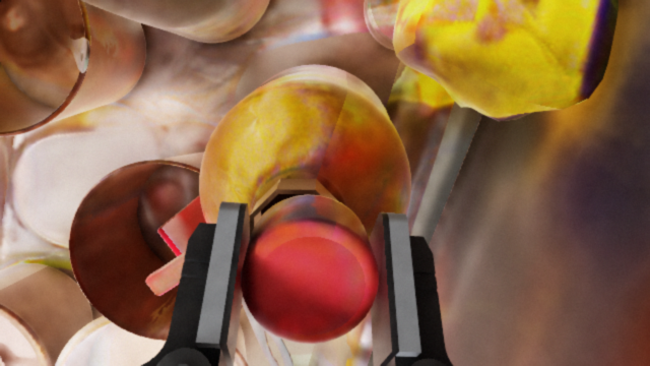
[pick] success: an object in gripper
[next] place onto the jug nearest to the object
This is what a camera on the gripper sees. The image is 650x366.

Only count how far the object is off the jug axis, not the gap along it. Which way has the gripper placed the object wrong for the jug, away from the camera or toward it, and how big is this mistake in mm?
Away from the camera, 3.0 mm.
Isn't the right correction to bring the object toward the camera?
Yes
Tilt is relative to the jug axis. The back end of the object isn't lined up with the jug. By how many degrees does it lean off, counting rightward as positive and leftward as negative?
+4°
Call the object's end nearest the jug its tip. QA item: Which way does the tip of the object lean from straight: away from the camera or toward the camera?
The tip leans 4° toward the camera.
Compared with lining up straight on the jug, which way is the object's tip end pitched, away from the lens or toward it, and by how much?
Toward the lens, 4°
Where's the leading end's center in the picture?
(308, 250)
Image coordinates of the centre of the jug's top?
(296, 234)
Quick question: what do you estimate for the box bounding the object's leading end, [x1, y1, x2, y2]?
[248, 193, 367, 303]
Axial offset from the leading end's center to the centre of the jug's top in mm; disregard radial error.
4.1 mm
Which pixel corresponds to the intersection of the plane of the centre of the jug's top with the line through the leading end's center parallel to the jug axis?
(309, 245)
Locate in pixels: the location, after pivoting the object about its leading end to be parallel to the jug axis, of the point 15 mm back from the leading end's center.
(307, 270)
